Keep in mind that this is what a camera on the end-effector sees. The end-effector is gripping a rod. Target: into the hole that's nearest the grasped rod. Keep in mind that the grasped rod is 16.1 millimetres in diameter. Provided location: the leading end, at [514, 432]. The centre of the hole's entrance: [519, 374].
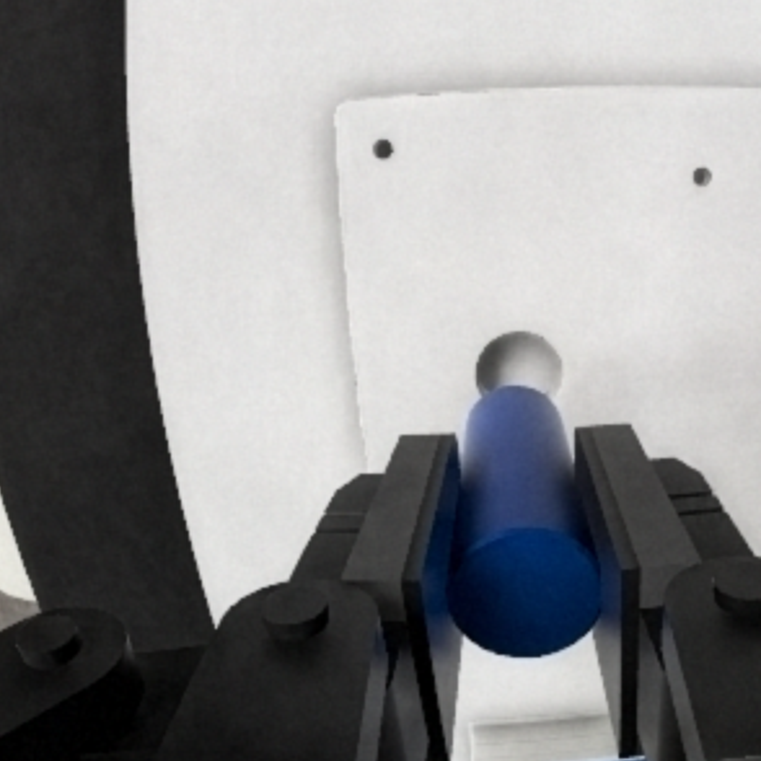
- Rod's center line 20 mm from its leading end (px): [517, 482]
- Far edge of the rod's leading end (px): [521, 476]
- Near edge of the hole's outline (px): [513, 332]
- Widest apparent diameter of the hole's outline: 87 px
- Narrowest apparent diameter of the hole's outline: 83 px
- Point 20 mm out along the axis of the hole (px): [525, 407]
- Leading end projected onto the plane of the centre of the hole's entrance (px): [508, 383]
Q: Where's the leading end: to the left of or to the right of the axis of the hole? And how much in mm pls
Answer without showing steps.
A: 2.4 mm left
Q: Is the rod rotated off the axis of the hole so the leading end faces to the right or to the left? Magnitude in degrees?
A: 1° right
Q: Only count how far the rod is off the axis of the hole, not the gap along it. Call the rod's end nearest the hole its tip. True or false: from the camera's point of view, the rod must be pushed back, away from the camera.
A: False
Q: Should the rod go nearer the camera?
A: Yes
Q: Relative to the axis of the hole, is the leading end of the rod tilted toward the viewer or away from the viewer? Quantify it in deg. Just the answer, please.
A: 1° away
